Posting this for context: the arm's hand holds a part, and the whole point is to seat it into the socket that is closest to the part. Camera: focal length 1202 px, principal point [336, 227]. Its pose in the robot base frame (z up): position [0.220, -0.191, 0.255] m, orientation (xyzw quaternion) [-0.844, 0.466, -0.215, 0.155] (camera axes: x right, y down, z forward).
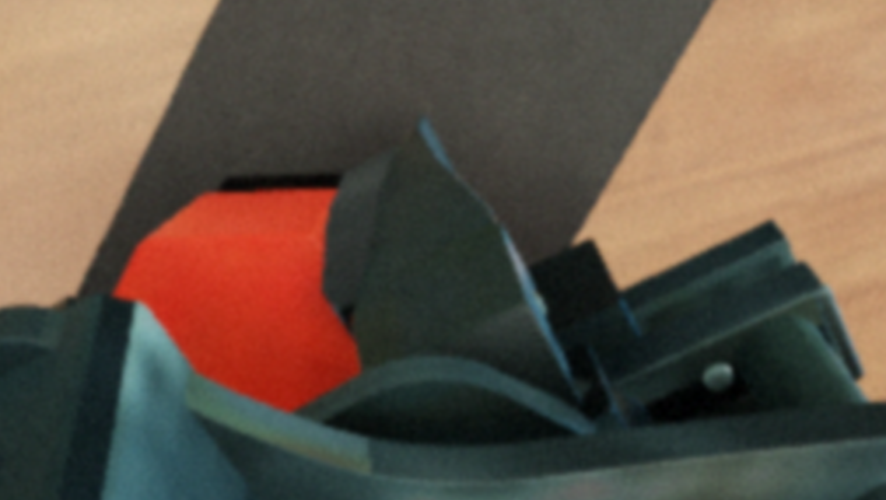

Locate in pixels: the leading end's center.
[283, 312]
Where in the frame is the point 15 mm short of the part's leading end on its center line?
[261, 350]
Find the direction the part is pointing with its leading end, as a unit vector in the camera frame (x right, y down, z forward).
[0.11, -0.20, 0.97]
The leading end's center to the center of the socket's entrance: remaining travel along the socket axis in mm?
11 mm
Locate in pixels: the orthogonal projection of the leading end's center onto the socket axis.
[283, 311]
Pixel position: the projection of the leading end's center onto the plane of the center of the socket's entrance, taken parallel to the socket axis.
[301, 293]
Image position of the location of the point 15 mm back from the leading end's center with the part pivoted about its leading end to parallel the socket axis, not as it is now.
[254, 344]
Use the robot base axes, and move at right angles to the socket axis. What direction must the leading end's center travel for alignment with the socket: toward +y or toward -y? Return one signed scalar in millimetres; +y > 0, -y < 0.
0
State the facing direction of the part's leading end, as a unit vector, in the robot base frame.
[0.69, 0.06, -0.72]
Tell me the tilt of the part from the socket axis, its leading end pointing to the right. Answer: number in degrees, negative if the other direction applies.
-3
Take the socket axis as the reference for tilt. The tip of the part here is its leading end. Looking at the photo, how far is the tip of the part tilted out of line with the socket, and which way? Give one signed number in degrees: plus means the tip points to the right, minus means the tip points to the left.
-3°
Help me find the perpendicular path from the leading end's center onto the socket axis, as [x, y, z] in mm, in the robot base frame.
[0.1, 0.1, 0.1]
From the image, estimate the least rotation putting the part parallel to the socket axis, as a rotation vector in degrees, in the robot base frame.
[-3, 1, -3]
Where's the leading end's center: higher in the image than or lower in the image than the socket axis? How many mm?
0 mm
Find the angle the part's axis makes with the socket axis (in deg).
4
